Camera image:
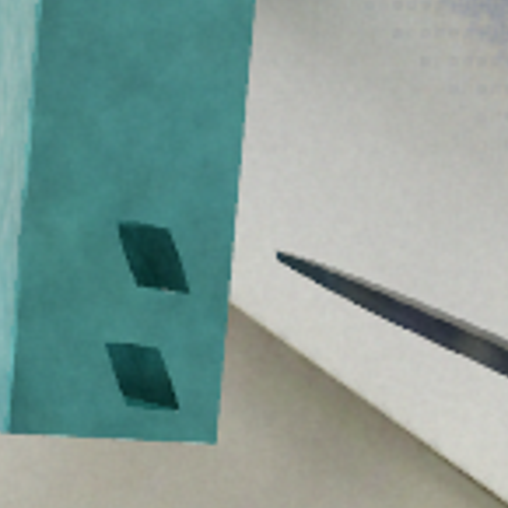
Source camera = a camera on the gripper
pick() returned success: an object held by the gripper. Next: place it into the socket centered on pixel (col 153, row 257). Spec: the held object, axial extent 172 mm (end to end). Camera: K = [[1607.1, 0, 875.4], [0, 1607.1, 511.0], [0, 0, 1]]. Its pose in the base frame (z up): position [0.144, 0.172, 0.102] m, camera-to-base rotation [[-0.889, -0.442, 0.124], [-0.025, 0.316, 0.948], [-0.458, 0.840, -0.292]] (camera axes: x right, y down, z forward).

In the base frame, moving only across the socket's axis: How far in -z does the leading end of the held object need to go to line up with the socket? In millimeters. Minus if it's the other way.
-5.5
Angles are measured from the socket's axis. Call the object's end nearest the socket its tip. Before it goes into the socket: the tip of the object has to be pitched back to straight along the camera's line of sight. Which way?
Toward the lens
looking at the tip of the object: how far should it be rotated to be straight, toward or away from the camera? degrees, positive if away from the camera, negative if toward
-2°
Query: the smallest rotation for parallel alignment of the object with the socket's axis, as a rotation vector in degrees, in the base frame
[5, -6, 3]
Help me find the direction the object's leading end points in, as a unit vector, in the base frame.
[0.81, 0.57, -0.14]
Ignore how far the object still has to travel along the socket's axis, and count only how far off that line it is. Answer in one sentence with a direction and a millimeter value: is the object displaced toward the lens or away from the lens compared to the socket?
It is displaced 7.1 mm away from the lens.
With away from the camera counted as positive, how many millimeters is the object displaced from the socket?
7.1 mm
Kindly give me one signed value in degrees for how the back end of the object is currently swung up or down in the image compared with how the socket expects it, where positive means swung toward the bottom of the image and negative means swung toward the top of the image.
+9°
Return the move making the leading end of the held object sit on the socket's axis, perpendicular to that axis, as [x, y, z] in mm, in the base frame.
[3.0, -3.8, 5.5]
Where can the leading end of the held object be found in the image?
(280, 255)
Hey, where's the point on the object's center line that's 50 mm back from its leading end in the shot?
(461, 337)
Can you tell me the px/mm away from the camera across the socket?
7.1
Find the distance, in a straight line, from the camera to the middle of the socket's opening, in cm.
25.5 cm
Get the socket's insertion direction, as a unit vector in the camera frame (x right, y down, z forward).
[-0.71, -0.15, 0.68]
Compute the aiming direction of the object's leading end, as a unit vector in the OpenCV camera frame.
[-0.67, -0.30, 0.68]
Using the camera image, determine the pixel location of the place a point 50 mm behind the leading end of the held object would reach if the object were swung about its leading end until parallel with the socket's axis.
(481, 274)
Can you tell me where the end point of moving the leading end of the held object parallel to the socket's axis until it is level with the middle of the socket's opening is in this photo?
(202, 248)
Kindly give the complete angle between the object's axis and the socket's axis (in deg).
9 deg
